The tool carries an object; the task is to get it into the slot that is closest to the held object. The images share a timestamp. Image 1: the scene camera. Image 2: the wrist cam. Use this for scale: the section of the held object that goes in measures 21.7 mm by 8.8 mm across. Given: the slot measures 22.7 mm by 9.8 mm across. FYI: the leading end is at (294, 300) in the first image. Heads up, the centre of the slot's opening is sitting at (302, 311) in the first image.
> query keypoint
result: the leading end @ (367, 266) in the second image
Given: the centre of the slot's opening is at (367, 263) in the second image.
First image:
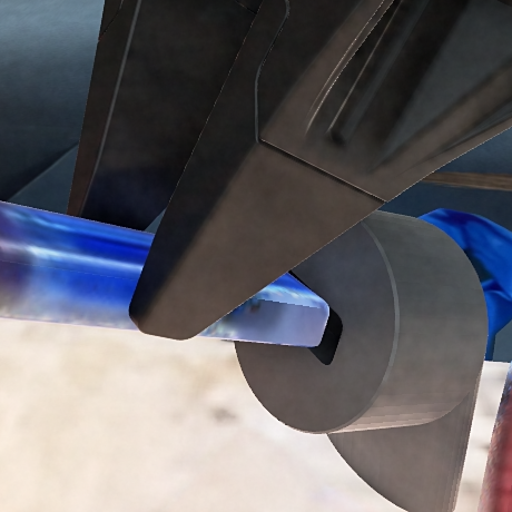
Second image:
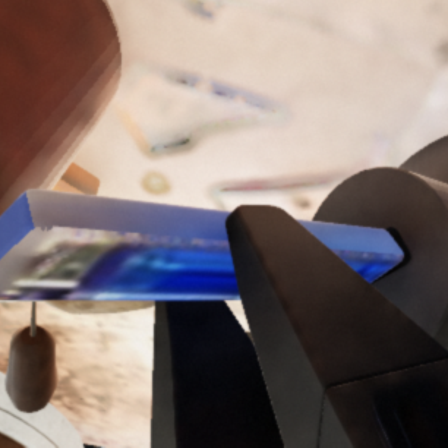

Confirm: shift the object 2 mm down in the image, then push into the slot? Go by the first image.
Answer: Not yet. Tilt the object's back end 3 degrees down in the image and 4 degrees away from the camera, pivoting on its leading end. Turn it 4 degrees clockwise, as seen from its back end. Then make that move, and slide it straight in.

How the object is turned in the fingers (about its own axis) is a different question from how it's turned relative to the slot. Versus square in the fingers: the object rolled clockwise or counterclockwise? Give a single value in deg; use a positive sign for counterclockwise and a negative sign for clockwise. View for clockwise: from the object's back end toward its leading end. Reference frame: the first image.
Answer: 2

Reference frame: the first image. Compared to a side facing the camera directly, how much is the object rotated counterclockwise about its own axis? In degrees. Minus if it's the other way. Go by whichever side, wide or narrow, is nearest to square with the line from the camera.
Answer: -24

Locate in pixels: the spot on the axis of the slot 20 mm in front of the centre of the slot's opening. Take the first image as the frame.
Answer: (224, 307)

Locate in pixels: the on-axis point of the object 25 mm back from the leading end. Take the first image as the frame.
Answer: (199, 285)

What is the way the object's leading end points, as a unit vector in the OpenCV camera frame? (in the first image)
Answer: [0.76, 0.24, 0.61]

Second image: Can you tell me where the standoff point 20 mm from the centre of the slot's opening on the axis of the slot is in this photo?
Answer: (301, 250)

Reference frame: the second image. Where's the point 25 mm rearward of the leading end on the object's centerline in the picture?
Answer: (282, 261)

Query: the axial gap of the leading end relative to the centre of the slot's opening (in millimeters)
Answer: 2 mm

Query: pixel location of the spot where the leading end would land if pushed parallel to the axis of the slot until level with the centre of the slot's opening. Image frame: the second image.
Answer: (373, 267)

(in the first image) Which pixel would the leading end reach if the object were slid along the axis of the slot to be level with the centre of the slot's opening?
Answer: (302, 301)

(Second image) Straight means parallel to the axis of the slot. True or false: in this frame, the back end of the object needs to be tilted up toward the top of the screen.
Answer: True

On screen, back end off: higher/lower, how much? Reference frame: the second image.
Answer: Lower, 5°
